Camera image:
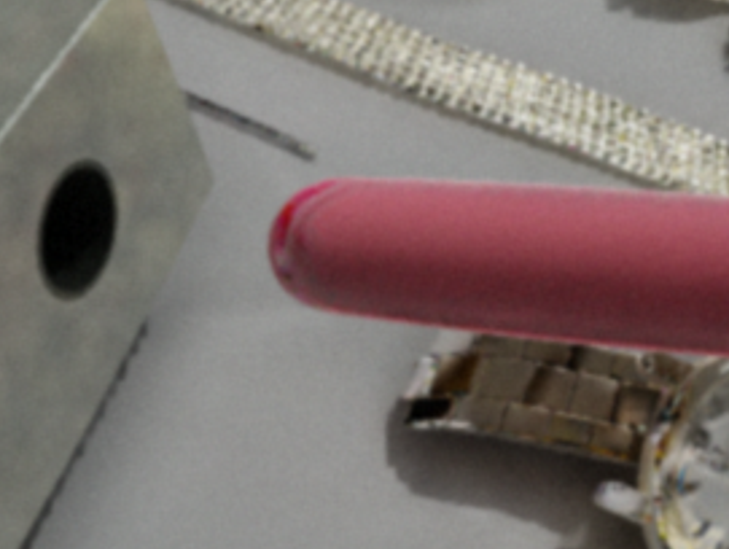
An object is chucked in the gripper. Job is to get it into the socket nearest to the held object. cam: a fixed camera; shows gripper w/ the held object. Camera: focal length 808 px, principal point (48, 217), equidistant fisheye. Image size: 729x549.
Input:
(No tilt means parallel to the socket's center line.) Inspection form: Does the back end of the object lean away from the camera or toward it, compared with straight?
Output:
The back end leans 2° toward the camera.
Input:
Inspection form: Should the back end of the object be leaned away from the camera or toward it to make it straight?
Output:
The back end should be leaned 2° away from the camera.
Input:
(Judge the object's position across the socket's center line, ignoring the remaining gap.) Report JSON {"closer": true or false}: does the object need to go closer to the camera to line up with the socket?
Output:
{"closer": true}
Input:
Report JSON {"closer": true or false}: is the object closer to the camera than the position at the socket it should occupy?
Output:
{"closer": false}
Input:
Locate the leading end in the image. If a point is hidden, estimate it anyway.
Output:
(273, 239)
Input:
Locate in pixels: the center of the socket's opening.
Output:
(80, 229)
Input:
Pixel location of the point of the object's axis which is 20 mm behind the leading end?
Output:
(479, 256)
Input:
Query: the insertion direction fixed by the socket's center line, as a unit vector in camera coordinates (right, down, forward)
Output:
[-0.79, -0.08, 0.61]
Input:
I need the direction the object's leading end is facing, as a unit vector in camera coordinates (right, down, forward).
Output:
[-0.77, -0.06, 0.63]
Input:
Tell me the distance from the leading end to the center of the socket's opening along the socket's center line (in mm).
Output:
21.0
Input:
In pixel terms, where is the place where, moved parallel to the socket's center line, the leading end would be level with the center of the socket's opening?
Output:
(92, 222)
